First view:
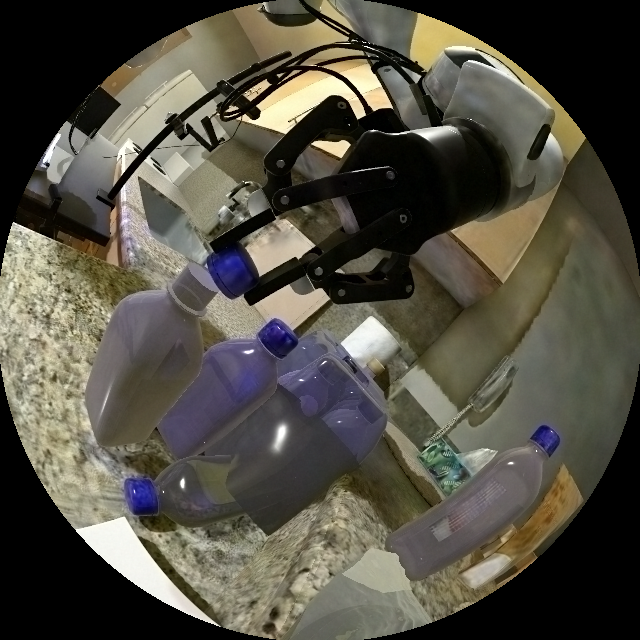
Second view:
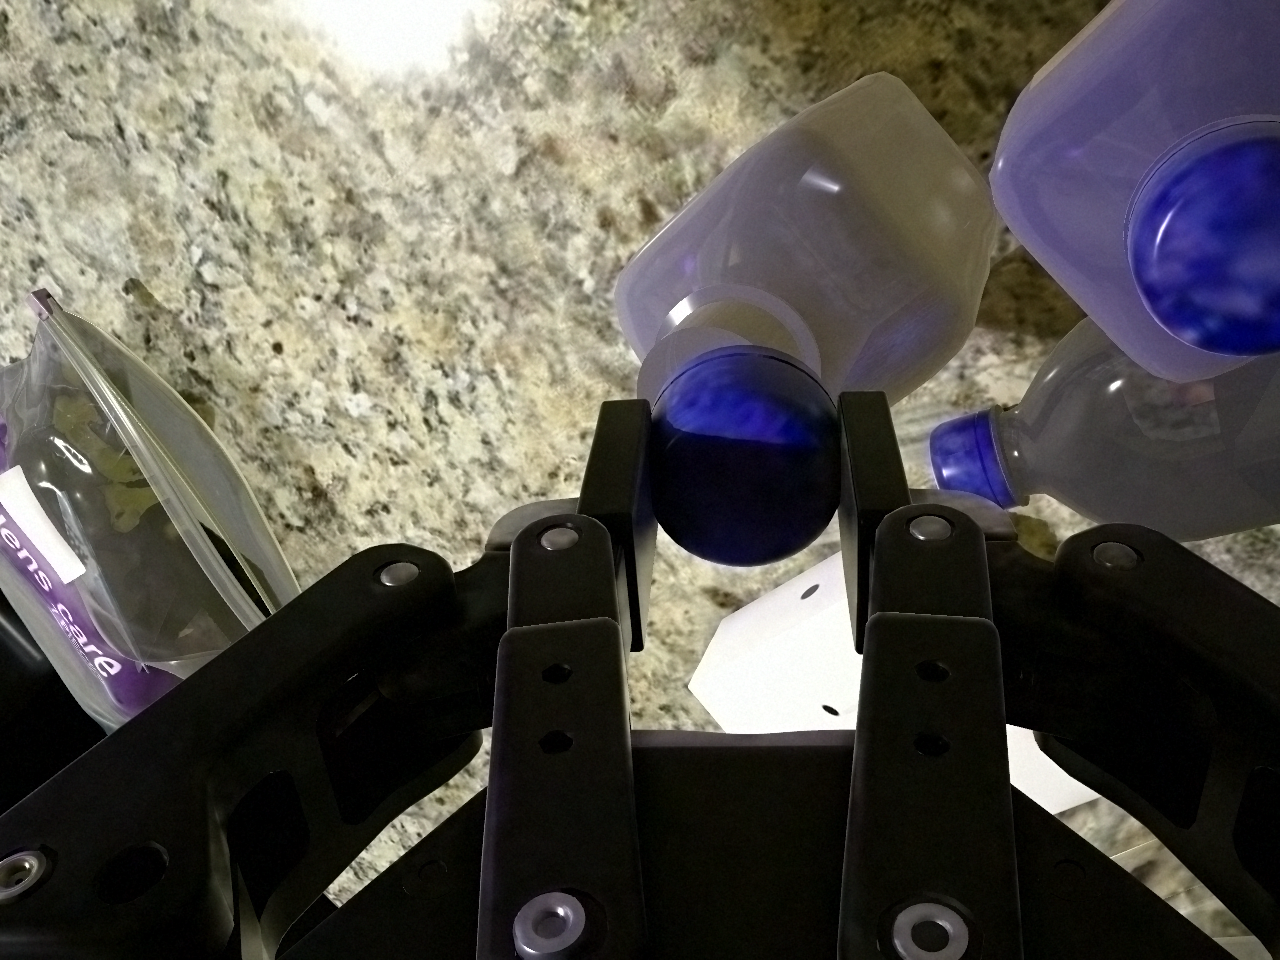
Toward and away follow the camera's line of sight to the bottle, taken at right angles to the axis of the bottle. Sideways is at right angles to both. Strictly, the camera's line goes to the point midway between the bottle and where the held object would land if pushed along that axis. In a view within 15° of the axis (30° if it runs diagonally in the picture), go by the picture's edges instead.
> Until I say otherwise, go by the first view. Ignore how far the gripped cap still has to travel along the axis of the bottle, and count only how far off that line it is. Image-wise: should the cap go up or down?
Up
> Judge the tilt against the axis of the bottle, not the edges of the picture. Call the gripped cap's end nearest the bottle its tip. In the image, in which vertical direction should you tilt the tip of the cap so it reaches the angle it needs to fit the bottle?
Down
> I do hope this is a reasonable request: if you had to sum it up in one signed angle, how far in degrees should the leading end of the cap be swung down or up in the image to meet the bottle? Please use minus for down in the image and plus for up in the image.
-14°
